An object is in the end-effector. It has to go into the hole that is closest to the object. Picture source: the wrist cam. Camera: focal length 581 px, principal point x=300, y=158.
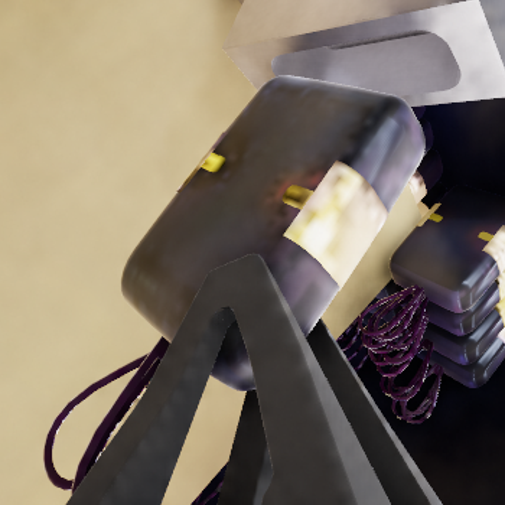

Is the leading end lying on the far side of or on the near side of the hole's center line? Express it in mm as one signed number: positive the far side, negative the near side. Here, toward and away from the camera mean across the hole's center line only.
-0.2
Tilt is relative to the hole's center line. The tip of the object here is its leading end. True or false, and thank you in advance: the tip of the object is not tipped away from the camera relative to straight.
True
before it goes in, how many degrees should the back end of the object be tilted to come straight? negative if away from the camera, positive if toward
+10°
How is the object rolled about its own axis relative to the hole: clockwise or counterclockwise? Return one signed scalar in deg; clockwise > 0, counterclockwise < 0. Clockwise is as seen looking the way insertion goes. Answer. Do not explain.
-1
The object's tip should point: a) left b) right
a
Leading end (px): x=351, y=98
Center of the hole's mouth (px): x=360, y=72
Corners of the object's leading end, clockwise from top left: x=284, y=70, x=406, y=90, x=427, y=129, x=308, y=103
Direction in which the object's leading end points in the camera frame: [0.56, -0.77, 0.30]
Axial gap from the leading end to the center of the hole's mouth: 10.8 mm
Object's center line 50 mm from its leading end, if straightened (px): x=306, y=244
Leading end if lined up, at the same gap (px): x=352, y=99
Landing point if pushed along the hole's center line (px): x=359, y=71
